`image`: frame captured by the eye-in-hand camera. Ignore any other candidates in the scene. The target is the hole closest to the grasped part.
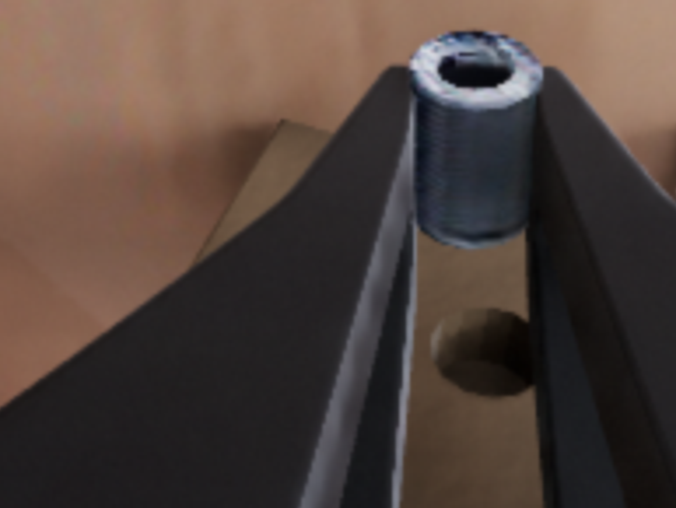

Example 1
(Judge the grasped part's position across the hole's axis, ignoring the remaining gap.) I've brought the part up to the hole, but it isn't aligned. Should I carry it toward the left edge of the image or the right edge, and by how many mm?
The right edge, 5.1 mm
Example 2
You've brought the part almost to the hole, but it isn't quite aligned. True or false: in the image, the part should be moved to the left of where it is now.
False
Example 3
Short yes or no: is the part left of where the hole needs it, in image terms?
Yes
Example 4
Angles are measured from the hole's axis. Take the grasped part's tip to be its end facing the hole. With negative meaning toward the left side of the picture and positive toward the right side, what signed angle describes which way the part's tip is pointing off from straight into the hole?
+6.3°
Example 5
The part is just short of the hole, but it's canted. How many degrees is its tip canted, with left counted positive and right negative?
-6.3°
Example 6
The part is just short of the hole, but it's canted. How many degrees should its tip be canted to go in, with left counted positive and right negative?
+6.3°
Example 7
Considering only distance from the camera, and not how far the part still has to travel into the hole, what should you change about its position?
Move it farther from the camera
